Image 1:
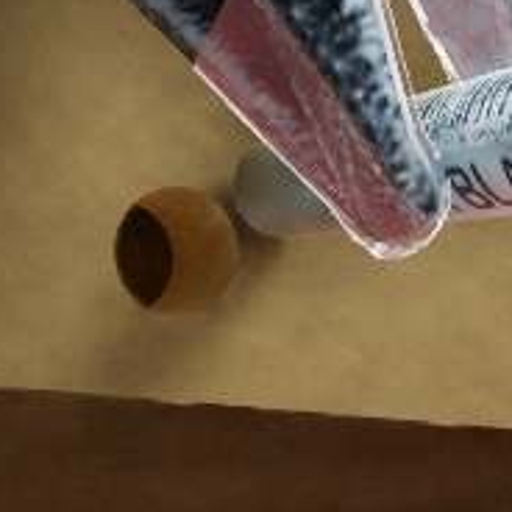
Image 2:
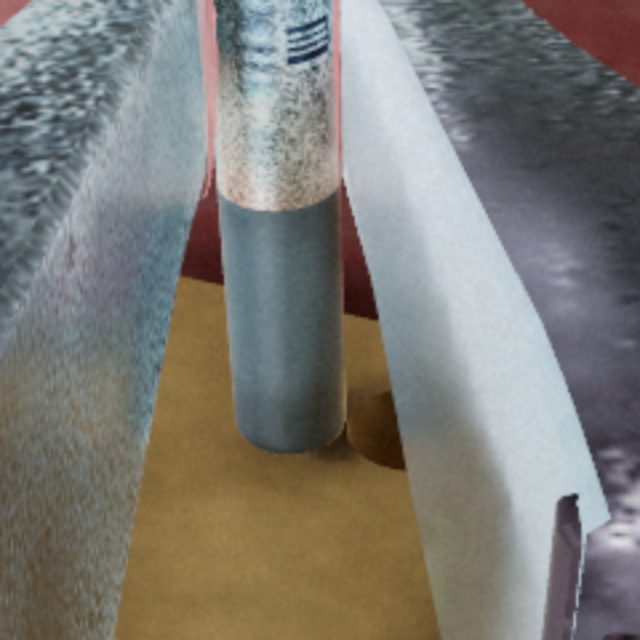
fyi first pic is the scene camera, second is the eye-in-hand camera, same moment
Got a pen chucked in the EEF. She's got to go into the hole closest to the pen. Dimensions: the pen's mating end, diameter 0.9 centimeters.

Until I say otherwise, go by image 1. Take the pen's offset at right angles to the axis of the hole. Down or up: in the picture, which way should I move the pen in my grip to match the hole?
down
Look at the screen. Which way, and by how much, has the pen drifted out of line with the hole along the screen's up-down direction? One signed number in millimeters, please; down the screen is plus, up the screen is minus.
-3.9 mm
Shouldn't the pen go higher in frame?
No
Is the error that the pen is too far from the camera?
Yes
